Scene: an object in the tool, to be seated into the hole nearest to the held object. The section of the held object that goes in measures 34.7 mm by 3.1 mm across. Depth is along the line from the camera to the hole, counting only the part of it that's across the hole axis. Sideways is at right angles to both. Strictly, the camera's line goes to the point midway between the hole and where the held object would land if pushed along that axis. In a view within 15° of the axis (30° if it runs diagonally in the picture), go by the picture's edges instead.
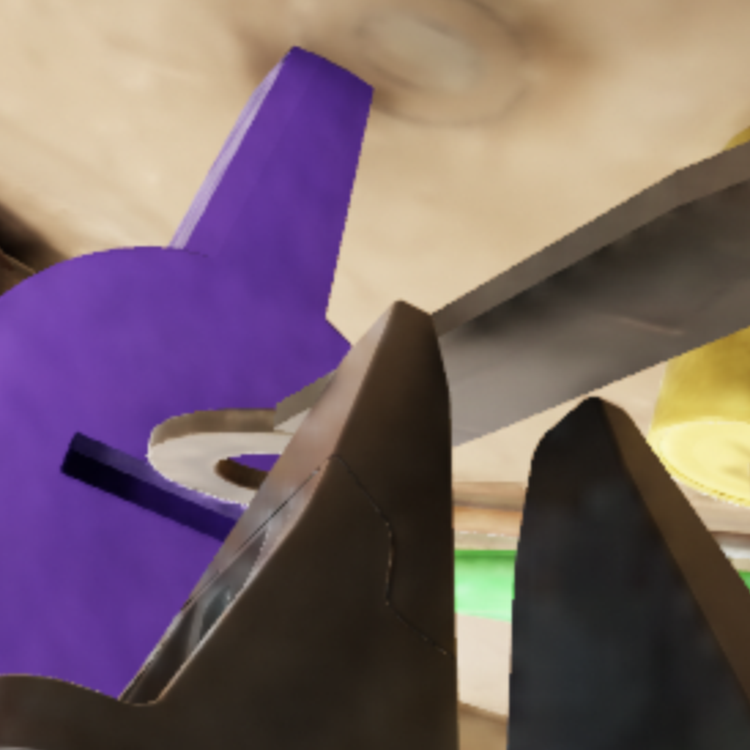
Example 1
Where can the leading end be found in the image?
(243, 493)

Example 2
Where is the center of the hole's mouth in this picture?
(177, 499)

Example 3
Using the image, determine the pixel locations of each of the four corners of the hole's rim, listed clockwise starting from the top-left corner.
(75, 431), (290, 524), (277, 565), (59, 471)

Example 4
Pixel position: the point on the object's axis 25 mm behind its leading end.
(317, 459)

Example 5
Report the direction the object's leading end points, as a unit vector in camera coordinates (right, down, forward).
[-0.41, 0.22, 0.89]

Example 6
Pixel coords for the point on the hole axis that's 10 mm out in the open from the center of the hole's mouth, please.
(197, 488)

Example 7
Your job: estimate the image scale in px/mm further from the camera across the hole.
5.9

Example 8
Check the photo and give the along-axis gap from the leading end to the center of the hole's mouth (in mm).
31.2

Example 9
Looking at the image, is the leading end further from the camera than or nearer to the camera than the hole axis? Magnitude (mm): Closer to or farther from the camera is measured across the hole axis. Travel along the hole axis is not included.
2.5 mm nearer

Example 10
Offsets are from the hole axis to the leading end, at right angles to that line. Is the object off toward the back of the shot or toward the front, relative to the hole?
Toward the front

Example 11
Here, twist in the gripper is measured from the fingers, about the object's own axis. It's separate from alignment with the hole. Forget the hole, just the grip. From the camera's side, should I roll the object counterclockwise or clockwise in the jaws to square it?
clockwise

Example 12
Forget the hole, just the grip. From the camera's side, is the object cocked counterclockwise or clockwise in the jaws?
counterclockwise

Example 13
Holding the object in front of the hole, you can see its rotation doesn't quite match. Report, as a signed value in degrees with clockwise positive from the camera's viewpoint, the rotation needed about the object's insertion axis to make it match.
+11 degrees

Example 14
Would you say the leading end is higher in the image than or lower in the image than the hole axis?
Lower

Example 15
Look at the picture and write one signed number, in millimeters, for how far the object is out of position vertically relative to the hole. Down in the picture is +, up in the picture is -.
+3.8 mm

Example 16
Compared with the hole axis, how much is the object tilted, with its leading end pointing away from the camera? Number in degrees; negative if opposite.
-2

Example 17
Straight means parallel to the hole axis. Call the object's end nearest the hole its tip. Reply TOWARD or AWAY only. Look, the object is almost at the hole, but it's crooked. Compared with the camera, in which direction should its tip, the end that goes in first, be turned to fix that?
AWAY
